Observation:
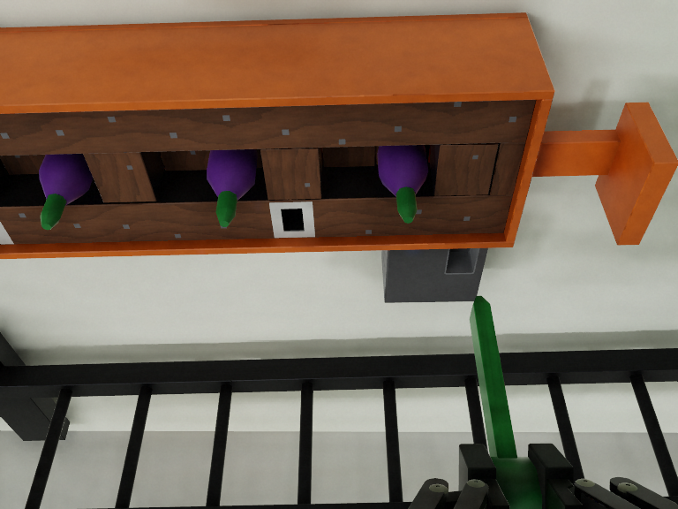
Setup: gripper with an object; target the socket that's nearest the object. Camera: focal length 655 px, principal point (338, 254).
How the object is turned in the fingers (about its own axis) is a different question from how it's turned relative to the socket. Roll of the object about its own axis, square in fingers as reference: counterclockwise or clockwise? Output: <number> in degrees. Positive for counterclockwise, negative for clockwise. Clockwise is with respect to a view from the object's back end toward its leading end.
0

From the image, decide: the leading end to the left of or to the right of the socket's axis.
right

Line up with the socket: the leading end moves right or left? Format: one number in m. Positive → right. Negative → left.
-0.0033

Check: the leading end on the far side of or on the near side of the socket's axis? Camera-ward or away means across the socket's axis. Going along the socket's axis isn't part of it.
near side

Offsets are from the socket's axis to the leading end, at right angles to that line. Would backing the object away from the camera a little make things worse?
No

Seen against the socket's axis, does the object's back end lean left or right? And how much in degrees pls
left, 1°

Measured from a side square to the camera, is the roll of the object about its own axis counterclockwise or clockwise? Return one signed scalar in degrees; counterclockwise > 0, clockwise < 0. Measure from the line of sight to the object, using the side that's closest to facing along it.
-14

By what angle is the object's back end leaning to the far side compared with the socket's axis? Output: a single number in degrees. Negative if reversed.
0

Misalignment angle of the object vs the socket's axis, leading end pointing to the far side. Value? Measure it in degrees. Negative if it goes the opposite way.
0

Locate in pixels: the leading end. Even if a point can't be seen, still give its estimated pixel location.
(477, 300)

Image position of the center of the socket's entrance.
(461, 261)

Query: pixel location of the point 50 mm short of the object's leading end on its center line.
(499, 430)

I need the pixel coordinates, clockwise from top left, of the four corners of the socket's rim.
(449, 248), (478, 248), (473, 272), (445, 273)

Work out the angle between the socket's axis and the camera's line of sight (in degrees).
51°

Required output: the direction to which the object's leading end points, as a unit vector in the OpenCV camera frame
[0.00, -0.77, 0.64]

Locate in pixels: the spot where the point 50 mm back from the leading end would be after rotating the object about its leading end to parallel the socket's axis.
(500, 430)

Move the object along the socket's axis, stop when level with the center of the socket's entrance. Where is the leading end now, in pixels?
(469, 255)
